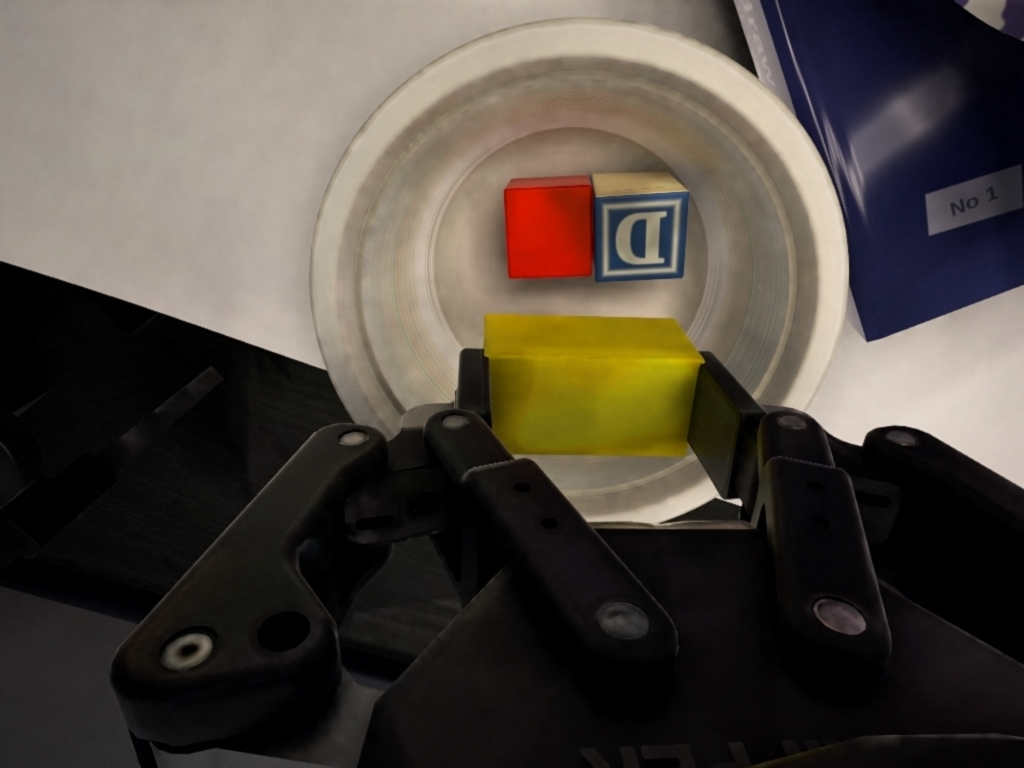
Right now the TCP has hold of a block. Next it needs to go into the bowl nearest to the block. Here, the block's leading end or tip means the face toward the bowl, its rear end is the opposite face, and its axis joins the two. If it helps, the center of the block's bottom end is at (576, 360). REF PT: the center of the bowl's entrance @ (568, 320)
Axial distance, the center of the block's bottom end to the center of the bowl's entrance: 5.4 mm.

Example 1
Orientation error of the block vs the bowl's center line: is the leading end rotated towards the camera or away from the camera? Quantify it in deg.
towards, 3.4°
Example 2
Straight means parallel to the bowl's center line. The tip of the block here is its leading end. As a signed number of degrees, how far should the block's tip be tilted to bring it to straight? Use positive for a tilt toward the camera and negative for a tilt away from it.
-3.4°
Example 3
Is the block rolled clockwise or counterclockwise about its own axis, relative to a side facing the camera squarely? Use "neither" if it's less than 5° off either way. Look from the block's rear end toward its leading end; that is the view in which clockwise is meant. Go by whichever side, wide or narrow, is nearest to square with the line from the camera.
clockwise
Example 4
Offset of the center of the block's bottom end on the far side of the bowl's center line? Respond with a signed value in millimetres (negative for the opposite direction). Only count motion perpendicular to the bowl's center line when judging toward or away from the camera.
10.7
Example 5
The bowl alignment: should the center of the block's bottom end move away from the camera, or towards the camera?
towards
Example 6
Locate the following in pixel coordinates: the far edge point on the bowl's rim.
(579, 515)
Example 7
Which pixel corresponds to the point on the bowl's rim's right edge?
(814, 305)
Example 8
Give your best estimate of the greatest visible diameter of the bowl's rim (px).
480 px
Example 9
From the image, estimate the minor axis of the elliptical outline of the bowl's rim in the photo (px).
454 px
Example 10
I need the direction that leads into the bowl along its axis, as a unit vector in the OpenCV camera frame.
[0.07, -0.41, 0.91]
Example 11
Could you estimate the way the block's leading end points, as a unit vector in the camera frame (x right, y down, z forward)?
[-0.03, -0.46, 0.89]
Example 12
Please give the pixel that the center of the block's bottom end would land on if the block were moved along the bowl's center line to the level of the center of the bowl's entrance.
(575, 354)
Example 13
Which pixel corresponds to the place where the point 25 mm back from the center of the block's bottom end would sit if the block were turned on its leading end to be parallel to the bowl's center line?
(578, 397)
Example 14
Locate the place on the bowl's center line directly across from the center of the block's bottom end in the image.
(569, 326)
